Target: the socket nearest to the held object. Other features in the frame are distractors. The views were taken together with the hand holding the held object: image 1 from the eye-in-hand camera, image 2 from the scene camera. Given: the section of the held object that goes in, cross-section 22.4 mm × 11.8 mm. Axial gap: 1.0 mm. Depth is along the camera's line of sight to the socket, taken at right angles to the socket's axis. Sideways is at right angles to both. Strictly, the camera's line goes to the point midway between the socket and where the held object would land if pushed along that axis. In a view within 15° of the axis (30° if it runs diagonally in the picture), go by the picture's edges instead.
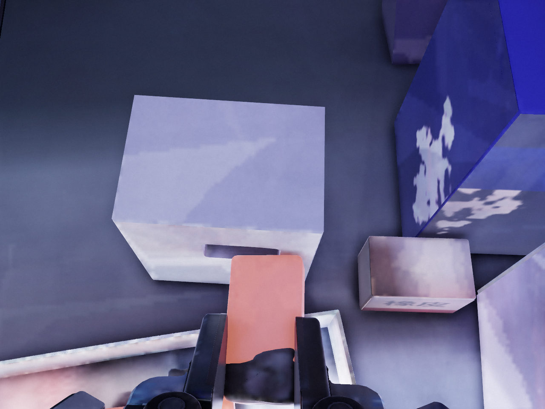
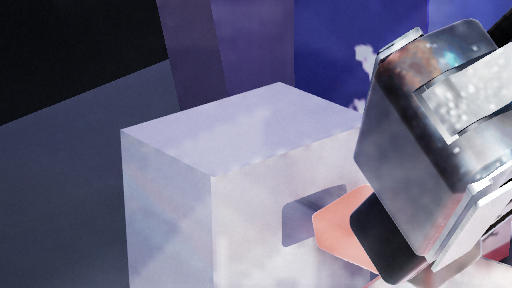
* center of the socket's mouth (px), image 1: x=241, y=253
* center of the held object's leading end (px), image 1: x=268, y=259
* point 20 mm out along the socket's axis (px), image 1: x=236, y=316
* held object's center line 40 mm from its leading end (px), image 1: x=262, y=391
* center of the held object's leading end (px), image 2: x=340, y=213
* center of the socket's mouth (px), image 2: x=314, y=214
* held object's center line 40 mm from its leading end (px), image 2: x=448, y=256
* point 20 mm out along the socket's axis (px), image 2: x=365, y=240
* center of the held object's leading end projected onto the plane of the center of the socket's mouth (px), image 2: x=337, y=212
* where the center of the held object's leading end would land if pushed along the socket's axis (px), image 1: x=268, y=256
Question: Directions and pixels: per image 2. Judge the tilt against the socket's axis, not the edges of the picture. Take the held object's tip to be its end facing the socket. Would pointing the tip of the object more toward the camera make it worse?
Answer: No
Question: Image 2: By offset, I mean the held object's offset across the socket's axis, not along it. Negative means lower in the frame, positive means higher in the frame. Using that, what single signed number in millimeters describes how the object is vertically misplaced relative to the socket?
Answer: +3.5 mm
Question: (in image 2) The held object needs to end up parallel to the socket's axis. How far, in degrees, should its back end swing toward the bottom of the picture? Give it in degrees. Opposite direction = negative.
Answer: +3
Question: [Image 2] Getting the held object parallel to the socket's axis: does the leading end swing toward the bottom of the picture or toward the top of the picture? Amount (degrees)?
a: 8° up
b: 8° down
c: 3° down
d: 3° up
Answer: d
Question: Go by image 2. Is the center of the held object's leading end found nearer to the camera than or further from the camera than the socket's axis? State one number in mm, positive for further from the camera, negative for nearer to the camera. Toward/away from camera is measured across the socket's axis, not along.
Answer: +8.3
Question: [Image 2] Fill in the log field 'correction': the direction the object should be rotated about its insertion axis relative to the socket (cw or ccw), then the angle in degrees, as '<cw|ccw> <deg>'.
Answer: cw 10
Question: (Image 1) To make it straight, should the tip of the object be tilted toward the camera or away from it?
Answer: The tip should be tilted 4° toward the camera.
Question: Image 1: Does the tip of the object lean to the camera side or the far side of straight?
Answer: It leans to the far side, by 4°.
